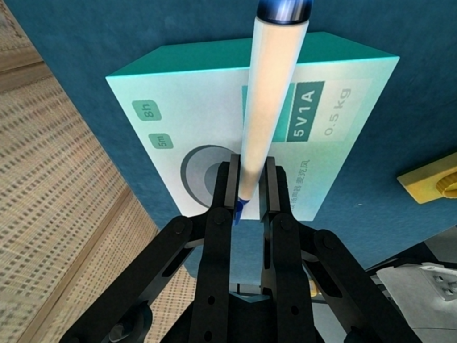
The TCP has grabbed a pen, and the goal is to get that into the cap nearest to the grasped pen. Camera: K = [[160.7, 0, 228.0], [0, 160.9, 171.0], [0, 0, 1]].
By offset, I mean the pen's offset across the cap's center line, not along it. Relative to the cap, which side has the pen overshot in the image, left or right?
Right
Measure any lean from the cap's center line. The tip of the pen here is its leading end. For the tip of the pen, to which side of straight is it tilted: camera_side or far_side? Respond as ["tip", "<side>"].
["tip", "far_side"]
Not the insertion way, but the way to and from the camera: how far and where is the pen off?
3.2 mm too close to the camera
